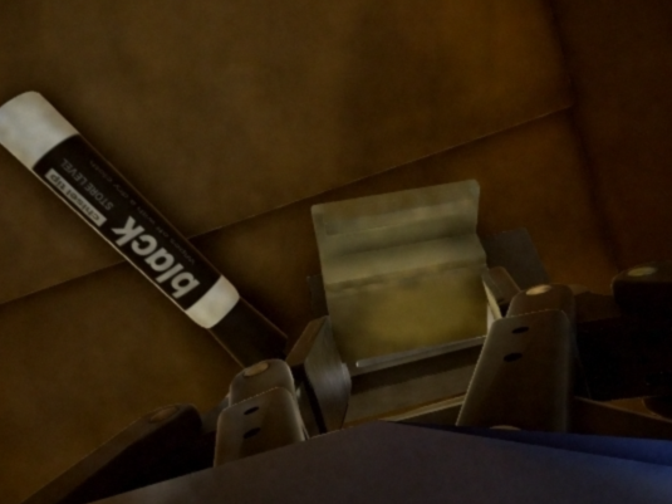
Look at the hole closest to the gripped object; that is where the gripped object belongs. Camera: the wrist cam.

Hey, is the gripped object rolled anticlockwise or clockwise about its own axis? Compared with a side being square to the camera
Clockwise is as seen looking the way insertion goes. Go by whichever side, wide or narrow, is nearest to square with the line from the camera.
Anticlockwise

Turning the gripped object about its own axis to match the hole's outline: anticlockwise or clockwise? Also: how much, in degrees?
Anticlockwise, 2°

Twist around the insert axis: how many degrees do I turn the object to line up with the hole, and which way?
2°, counterclockwise

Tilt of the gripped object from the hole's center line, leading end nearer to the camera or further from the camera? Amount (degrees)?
Nearer, 13°

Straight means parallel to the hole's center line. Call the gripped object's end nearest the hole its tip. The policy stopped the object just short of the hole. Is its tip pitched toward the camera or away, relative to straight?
Its tip is pitched toward the camera.

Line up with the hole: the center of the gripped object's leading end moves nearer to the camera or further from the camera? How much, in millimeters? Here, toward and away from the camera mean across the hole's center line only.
Further, 5.6 mm

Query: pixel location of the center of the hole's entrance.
(420, 319)

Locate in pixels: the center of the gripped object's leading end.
(406, 323)

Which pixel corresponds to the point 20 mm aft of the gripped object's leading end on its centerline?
(405, 277)

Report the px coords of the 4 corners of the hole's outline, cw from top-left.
(344, 305), (477, 274), (499, 332), (357, 368)

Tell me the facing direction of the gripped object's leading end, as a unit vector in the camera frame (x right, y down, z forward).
[0.05, 0.75, 0.66]

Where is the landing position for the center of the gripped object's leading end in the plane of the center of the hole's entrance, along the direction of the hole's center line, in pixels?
(407, 336)

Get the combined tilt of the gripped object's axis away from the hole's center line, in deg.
13°
